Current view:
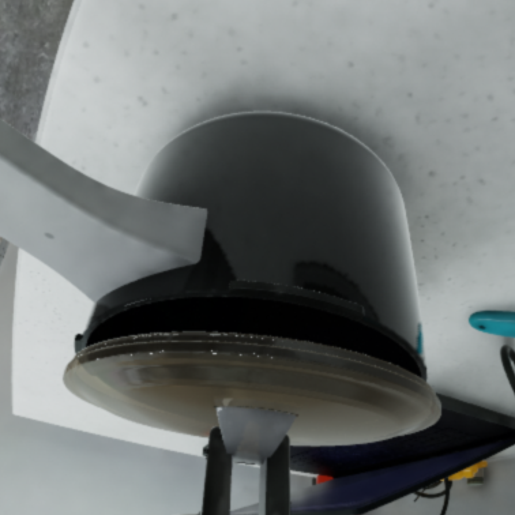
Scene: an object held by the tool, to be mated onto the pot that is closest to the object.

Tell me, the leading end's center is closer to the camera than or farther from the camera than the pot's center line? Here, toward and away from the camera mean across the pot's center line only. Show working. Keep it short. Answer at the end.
Leading end at [251, 397], pot at [251, 385]
Gap along the axis ≈ 7.2 mm
Pushed straight on, it lands at [253, 376]
Its miss has a component of 9.4 px closer to the camera
Scale that way ≈ 1.09 px/mm
Offset = 9.4 / 1.09 = 8.6 mm
Final answer: closer
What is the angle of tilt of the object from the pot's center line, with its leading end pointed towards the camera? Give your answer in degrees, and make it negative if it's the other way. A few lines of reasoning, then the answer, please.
If it were straight, the object would be seen about 72° from end-on
It's seen about 77° from end-on
Its back end leans 77 - 72 = 5° farther from the camera, so its leading end points closer to the camera
Final answer: 5
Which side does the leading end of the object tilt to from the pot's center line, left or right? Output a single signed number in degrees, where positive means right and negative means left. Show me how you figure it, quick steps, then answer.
Leading end at [251, 397]
20 mm back along its center line: [245, 462]
If it were straight, that would be at [245, 461]
The difference has a component of 0.6 px right
At about 3.36 px/mm, that's 0.6 / 3.36 = 0.2 mm
Its back end leans asin(0.2 / 20) = 1° that way, so its leading end points left
Final answer: -1
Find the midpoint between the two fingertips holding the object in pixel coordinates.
[247, 442]
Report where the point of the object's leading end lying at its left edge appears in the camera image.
[81, 381]
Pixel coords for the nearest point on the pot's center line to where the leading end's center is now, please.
[249, 406]
